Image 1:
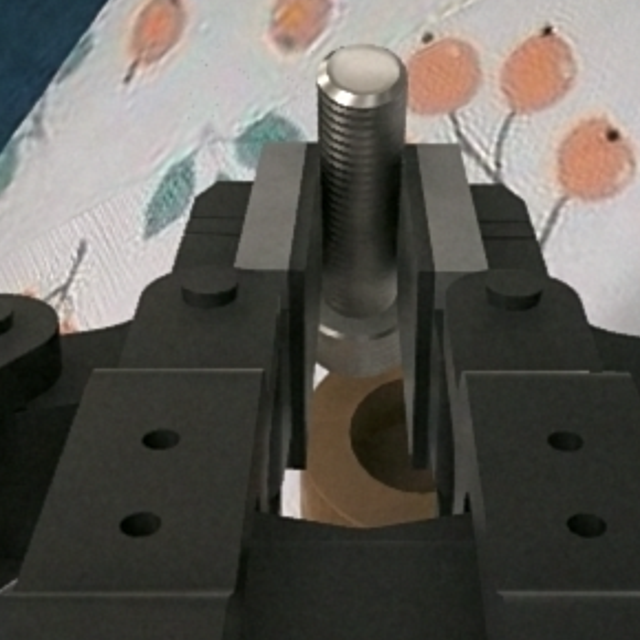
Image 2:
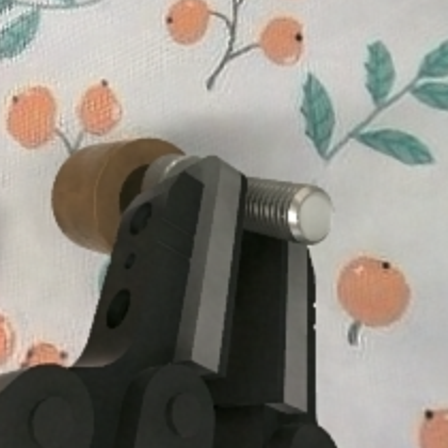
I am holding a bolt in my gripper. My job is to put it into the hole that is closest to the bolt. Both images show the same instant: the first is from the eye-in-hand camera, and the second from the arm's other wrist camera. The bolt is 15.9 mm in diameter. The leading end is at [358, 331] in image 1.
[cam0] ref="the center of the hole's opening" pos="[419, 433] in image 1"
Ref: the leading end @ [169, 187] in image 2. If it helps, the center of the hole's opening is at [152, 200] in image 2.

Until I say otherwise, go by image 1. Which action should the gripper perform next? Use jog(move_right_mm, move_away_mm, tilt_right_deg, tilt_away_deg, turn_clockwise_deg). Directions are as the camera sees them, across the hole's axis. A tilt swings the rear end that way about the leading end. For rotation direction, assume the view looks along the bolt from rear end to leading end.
jog(9.5, 0.7, 0, 5, 0)
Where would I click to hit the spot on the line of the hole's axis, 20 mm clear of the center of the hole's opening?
[427, 349]
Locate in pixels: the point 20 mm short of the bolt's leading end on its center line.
[359, 240]
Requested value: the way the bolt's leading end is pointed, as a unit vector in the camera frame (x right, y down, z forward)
[-0.04, 0.62, 0.79]
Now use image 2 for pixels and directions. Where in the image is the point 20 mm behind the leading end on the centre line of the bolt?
[215, 196]
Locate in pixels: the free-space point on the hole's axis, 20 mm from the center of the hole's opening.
[190, 203]
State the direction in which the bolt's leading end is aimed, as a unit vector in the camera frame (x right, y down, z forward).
[-0.44, 0.04, 0.90]
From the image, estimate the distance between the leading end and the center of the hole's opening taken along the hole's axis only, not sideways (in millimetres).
24
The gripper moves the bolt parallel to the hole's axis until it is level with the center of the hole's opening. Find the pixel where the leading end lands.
[125, 185]
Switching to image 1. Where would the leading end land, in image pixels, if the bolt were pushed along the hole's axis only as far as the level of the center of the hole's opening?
[355, 433]
